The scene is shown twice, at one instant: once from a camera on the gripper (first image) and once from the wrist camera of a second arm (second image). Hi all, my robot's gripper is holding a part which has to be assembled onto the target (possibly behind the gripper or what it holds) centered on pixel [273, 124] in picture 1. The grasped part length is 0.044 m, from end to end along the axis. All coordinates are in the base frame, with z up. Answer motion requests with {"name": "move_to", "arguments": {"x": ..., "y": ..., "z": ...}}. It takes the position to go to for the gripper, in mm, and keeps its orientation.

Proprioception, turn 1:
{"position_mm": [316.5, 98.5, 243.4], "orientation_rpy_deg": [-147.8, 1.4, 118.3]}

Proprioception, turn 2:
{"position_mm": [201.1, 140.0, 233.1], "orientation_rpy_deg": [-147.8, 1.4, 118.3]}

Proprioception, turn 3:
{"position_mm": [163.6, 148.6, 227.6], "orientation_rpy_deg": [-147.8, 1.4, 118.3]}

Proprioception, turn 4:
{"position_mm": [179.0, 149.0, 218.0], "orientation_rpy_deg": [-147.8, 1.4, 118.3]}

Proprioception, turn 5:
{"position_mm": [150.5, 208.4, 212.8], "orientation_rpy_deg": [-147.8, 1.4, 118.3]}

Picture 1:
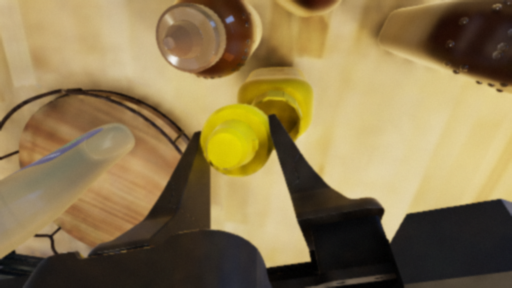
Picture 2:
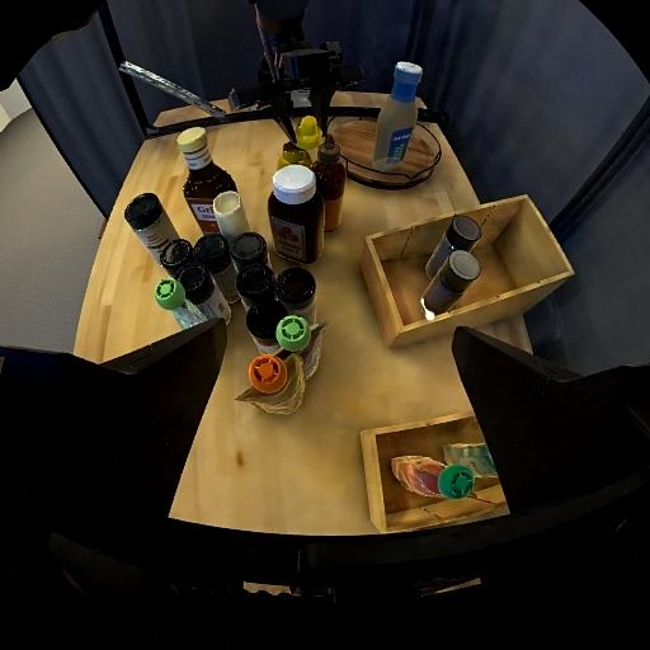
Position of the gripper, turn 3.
[163.6, 148.6, 227.6]

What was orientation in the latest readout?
[-147.8, 1.4, 118.3]

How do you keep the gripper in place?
{"name": "move_to", "arguments": {"x": 150.5, "y": 208.4, "z": 212.8}}
